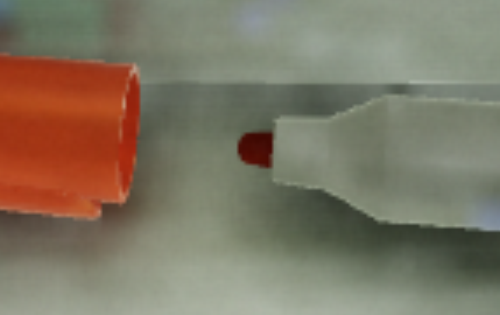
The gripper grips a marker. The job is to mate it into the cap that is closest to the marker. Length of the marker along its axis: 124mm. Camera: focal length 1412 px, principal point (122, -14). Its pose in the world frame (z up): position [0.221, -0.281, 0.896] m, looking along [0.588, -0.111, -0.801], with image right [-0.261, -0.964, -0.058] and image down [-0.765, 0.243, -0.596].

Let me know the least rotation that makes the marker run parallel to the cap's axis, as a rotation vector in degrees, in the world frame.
[1, 0, -1]
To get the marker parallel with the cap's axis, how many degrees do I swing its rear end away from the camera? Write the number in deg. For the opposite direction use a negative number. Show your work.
If it were straight, the marker would be seen about 87° from end-on
It's seen about 86° from end-on
Its rear end leans 87 - 86 = 1° towards the camera, so its leading end points away from the camera
So: 1
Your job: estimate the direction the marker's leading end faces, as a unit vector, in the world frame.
[0.39, 0.92, -0.03]
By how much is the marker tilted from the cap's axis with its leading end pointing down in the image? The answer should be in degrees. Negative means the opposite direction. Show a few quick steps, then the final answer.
Leading end at (237, 147)
20 mm back along its center line: (419, 160)
If it were straight, that would be at (419, 164)
The difference has a component of 4.1 px up in the image
At about 9.16 px/mm, that's 4.1 / 9.16 = 0.4 mm
Its rear end leans asin(0.4 / 20) = 1° that way, so its leading end points down in the image
So: 1
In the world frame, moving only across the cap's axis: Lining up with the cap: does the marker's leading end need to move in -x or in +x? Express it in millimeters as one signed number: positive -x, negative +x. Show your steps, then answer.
Move down in the image ≈ -0.4 mm, along [-0.79, 0.34, -0.50]
Move away from the camera ≈ 1.9 mm, along [0.45, -0.21, -0.87]
x: -0.4 × -0.79 + 1.9 × 0.45 = 1.2 mm
So: -1.2
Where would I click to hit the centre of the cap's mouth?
(129, 133)
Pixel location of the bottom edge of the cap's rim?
(123, 195)
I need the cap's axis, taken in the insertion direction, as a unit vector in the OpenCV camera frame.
[-0.99, -0.08, 0.15]
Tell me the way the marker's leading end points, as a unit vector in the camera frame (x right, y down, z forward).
[-0.99, -0.06, 0.15]
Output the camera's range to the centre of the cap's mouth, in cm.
16.3 cm
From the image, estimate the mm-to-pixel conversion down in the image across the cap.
8.8
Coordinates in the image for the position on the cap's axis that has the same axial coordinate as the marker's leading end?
(239, 143)
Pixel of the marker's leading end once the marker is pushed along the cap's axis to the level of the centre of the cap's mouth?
(126, 136)
